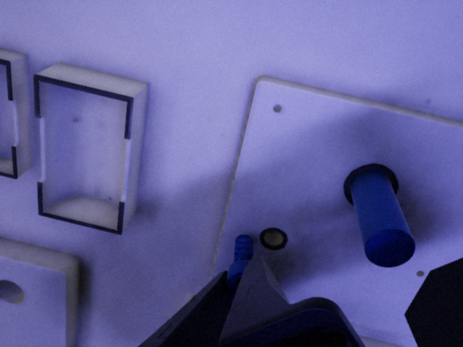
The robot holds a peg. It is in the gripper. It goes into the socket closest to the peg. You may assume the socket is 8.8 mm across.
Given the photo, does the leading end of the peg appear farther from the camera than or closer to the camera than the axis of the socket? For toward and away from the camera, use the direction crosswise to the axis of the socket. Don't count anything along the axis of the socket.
farther

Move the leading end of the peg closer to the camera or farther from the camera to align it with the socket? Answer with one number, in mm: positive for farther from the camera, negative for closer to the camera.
-0.9

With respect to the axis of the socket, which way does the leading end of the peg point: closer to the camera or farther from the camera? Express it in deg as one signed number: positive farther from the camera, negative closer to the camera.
+1.5

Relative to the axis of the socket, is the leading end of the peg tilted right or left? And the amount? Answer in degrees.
left, 5.0°

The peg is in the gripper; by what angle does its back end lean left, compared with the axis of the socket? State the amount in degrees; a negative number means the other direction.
-5.0
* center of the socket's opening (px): (273, 239)
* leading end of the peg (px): (244, 241)
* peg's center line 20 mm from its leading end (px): (243, 270)
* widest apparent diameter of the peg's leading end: 18 px
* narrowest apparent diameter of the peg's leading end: 15 px
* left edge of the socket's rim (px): (263, 237)
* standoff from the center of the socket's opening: 3.7 mm
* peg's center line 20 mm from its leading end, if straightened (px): (239, 271)
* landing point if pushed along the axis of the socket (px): (244, 236)
